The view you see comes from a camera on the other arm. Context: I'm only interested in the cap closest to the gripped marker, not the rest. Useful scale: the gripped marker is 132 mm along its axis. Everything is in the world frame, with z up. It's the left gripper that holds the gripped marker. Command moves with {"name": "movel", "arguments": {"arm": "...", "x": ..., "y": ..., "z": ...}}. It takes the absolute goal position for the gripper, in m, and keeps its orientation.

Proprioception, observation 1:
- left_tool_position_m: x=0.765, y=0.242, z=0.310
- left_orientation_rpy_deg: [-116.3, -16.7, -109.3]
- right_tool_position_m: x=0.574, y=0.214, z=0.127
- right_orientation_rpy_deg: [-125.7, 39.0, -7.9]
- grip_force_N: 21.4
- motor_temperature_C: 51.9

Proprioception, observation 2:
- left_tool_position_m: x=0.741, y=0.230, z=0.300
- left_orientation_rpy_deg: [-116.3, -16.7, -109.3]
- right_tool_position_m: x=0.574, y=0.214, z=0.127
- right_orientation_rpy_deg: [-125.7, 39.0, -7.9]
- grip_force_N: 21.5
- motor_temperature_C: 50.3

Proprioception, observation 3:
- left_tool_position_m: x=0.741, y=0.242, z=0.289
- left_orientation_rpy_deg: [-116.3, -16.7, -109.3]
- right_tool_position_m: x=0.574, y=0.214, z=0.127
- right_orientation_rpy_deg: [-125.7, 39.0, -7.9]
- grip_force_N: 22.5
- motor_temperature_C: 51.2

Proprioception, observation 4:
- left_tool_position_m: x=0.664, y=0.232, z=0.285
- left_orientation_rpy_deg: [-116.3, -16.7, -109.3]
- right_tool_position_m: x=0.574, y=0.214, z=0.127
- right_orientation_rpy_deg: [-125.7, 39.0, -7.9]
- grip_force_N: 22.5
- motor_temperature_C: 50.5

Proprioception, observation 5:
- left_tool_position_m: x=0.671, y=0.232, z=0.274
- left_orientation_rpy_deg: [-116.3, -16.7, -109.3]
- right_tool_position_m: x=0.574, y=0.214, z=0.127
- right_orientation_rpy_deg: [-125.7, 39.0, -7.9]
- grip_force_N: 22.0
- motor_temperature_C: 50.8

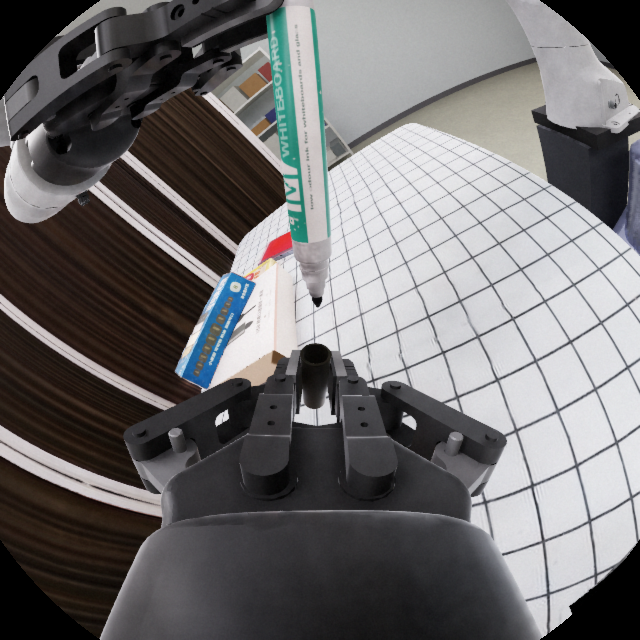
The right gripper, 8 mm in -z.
{"name": "movel", "arguments": {"arm": "right", "x": 0.574, "y": 0.214, "z": 0.119}}
